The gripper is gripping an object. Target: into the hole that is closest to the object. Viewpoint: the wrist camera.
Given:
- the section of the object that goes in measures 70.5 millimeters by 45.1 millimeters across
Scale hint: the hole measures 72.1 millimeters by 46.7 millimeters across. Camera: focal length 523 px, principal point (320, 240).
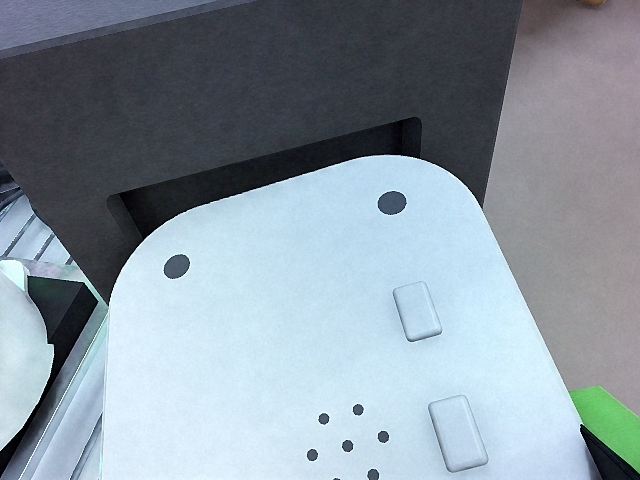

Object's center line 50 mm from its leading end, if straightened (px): (364, 429)
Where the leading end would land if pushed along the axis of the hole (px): (295, 222)
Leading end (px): (299, 236)
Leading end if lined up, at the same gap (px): (287, 239)

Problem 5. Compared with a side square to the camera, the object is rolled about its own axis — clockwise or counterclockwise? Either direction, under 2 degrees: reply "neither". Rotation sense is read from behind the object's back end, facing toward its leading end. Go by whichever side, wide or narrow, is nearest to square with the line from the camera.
Counterclockwise

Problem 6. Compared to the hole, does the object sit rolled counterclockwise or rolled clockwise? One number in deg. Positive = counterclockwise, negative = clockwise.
8.7

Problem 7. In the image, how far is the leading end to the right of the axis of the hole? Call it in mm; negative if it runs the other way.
3.0

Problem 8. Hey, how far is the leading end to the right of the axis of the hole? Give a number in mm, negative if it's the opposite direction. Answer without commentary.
3.0
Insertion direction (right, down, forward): [-0.27, -0.72, 0.65]
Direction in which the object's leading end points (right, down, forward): [-0.19, -0.80, 0.57]

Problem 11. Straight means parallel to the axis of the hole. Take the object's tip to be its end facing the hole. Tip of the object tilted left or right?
Right

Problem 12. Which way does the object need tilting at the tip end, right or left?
Left

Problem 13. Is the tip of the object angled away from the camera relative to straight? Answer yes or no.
no

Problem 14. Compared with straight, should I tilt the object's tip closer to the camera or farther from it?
Farther from the camera.
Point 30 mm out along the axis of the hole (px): (314, 323)
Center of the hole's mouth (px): (283, 226)
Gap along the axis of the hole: 4.8 mm
